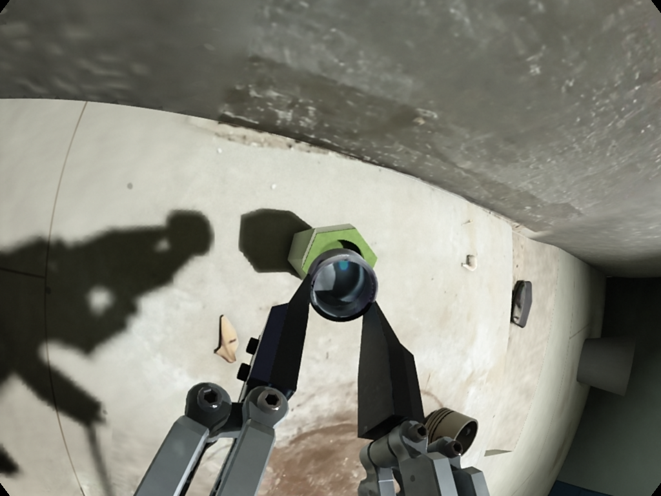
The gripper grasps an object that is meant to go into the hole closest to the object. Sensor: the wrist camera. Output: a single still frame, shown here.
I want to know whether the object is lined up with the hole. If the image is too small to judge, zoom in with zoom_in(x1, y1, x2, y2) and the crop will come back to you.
zoom_in(250, 170, 400, 320)
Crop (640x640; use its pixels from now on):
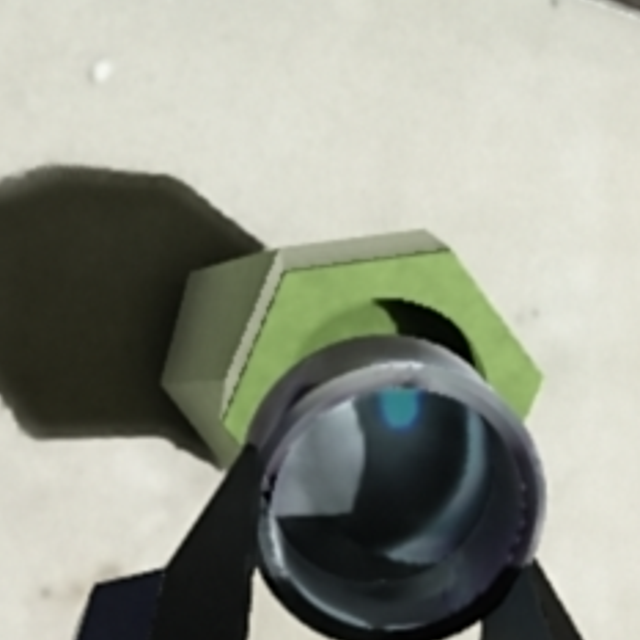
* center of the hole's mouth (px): (384, 401)
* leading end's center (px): (376, 466)
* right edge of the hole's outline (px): (488, 399)
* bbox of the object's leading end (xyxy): [240, 332, 509, 592]
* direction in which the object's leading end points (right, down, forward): [-0.10, -0.18, 0.98]
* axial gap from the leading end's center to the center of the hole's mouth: 43.6 mm
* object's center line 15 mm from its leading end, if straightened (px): (391, 512)
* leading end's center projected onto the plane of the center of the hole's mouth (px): (347, 376)
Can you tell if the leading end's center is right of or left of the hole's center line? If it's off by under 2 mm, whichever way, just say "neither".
left
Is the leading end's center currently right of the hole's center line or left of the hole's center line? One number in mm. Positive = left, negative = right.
5.4
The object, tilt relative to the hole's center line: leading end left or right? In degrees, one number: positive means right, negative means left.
-1.6
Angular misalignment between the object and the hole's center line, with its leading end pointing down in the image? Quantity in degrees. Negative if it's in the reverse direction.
0.3
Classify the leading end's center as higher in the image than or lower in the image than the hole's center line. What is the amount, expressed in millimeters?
higher, 3.8 mm
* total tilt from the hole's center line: 1.6°
